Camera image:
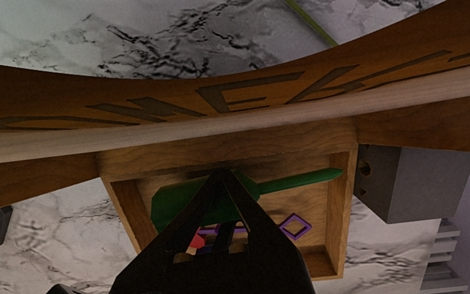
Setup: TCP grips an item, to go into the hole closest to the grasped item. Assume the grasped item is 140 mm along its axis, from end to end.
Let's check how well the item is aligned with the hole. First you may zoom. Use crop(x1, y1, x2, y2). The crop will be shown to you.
crop(280, 100, 400, 220)
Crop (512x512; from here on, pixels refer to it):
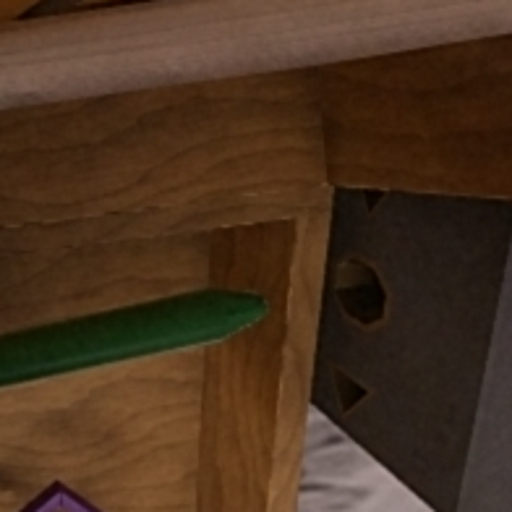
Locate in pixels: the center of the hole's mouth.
(359, 291)
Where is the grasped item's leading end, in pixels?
(261, 303)
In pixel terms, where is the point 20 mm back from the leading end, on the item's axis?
(142, 329)
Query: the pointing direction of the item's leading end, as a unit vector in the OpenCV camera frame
[0.96, -0.24, -0.11]
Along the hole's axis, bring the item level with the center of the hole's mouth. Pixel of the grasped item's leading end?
(379, 288)
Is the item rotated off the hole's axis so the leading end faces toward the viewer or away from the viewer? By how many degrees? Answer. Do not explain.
Toward, 5 degrees
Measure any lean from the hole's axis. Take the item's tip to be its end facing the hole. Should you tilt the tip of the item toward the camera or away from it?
away
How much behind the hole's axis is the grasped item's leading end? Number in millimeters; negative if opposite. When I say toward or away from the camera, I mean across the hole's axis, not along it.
-4.8
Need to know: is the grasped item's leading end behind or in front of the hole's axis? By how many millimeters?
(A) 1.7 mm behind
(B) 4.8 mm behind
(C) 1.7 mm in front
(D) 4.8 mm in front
D
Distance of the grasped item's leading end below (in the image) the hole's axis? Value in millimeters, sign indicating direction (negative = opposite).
-0.1
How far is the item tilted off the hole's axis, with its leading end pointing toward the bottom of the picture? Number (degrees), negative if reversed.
-5
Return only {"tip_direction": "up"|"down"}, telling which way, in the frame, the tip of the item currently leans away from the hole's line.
{"tip_direction": "up"}
